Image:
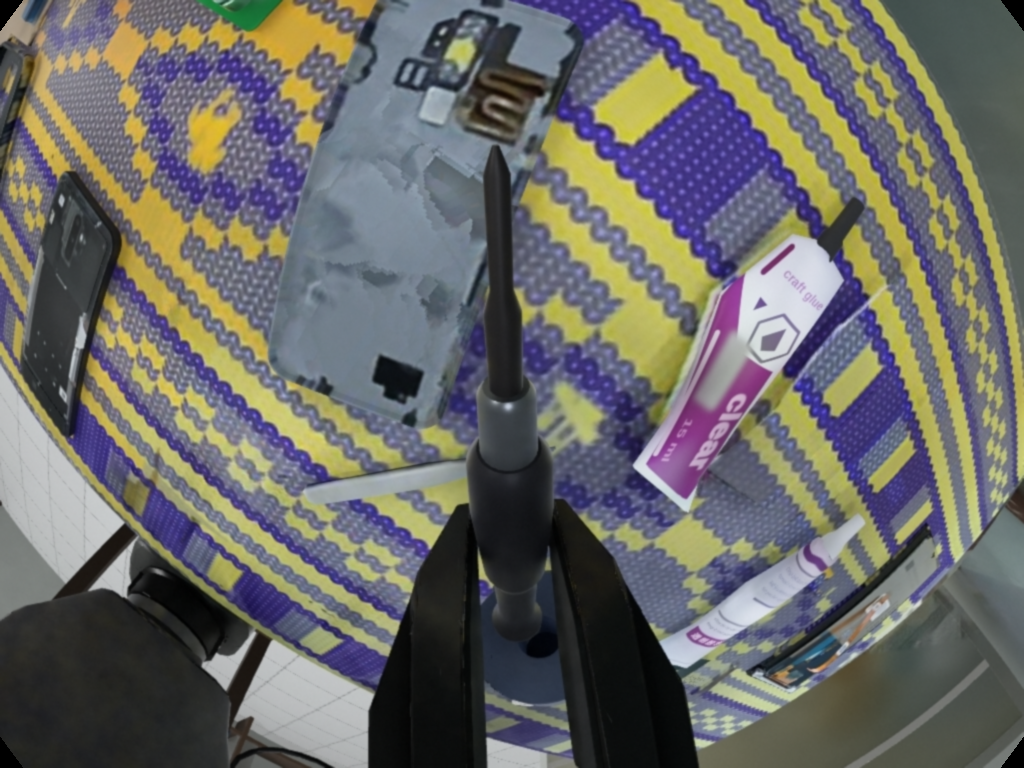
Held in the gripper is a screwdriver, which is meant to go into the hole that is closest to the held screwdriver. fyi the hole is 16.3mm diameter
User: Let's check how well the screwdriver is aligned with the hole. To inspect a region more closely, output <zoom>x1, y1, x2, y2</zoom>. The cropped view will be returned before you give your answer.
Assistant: <zoom>450, 560, 580, 690</zoom>
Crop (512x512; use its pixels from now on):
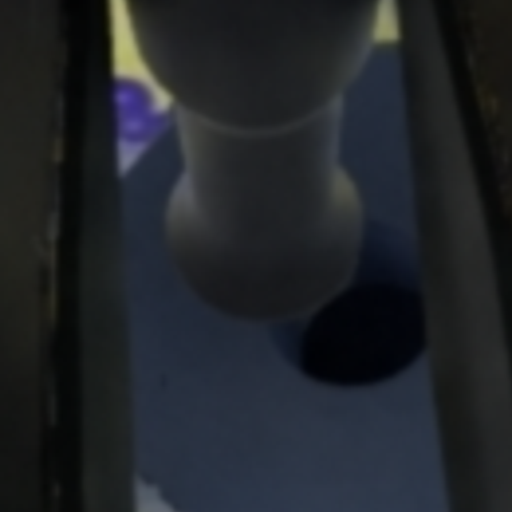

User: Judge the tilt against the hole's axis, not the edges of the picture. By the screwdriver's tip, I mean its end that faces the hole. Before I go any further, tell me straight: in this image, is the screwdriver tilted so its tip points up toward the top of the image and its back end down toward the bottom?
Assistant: No

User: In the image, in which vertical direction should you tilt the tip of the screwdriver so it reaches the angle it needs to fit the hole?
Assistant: Up

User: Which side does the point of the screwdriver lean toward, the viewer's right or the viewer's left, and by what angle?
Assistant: The viewer's left, 6°

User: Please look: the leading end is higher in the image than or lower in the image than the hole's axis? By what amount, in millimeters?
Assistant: higher, 2.1 mm
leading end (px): (265, 234)
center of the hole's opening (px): (352, 301)
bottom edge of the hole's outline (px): (354, 386)
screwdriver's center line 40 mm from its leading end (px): (256, 69)
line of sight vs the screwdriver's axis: 15°
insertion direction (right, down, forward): [0.14, 0.69, 0.71]
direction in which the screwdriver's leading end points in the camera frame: [0.02, 0.72, 0.69]
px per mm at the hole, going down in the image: 10.2

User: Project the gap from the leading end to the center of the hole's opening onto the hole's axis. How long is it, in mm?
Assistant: Can't tell exactly when looking along the axis: probably 16 to 33 mm. A look from the side would settle it.
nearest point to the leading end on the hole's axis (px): (331, 255)
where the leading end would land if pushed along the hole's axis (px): (294, 283)
